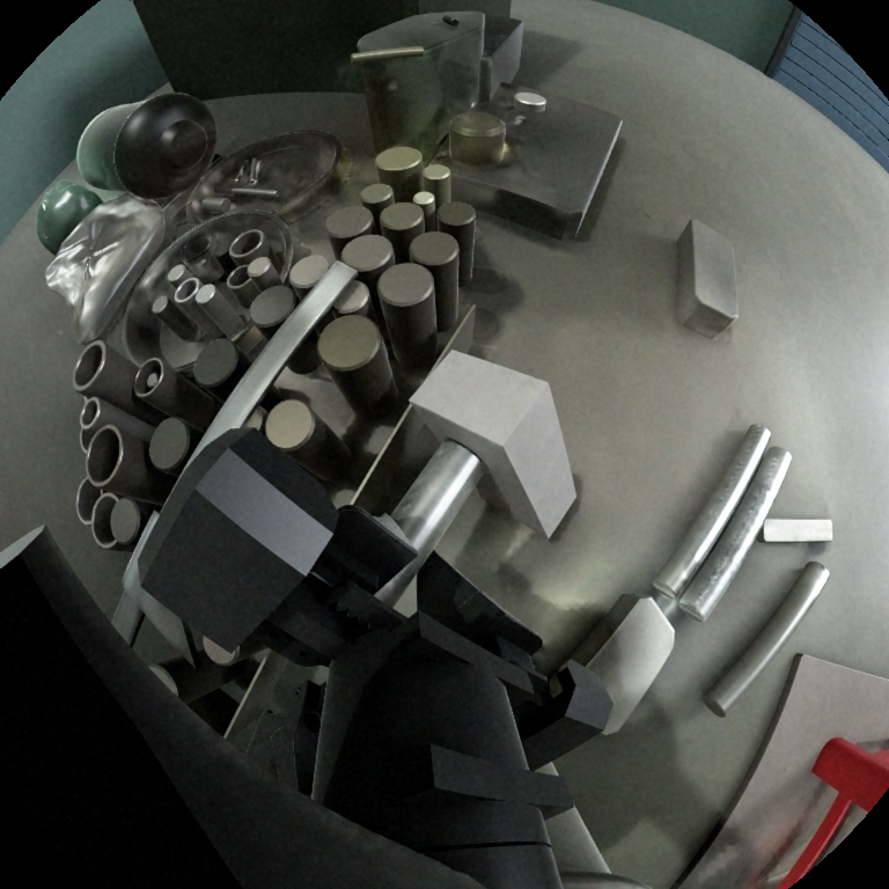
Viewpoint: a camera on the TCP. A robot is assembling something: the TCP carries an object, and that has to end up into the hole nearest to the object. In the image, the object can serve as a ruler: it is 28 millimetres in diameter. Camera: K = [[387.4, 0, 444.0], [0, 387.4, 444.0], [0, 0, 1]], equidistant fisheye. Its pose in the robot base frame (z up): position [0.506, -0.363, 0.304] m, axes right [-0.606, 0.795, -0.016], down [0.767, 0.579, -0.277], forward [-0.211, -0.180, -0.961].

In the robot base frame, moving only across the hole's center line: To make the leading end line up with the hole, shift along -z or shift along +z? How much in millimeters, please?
Can't tell exactly from this view: probably between 8.0 mm -z and 3.0 mm +z. A closer look or another angle would help.

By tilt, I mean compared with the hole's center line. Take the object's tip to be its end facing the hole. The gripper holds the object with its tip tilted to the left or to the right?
The tip is tilted to the left.

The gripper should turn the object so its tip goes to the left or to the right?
So the tip goes to the right.

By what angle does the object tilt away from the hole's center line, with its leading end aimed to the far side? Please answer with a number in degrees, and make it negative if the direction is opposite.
8

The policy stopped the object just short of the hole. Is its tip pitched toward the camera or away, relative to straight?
Its tip is pitched away from the camera.

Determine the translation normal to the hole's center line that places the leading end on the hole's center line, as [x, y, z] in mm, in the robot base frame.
[0.0, 0.3, -3.5]

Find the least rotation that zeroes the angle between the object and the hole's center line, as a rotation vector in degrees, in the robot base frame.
[0, 8, -4]

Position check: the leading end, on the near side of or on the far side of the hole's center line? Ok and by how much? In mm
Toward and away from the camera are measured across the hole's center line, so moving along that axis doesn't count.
Can't tell exactly from this view: probably between 11.0 mm to the near side and 1.0 mm to the far side. A closer look or another angle would help.
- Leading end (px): [463, 456]
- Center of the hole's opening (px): [466, 455]
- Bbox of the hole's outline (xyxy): [443, 436, 489, 473]
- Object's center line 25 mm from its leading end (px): [439, 493]
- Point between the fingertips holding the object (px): [408, 539]
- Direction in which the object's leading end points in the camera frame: [0.54, -0.76, 0.35]
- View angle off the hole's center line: 77°
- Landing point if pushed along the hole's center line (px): [466, 453]
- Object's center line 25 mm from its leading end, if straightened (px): [436, 492]
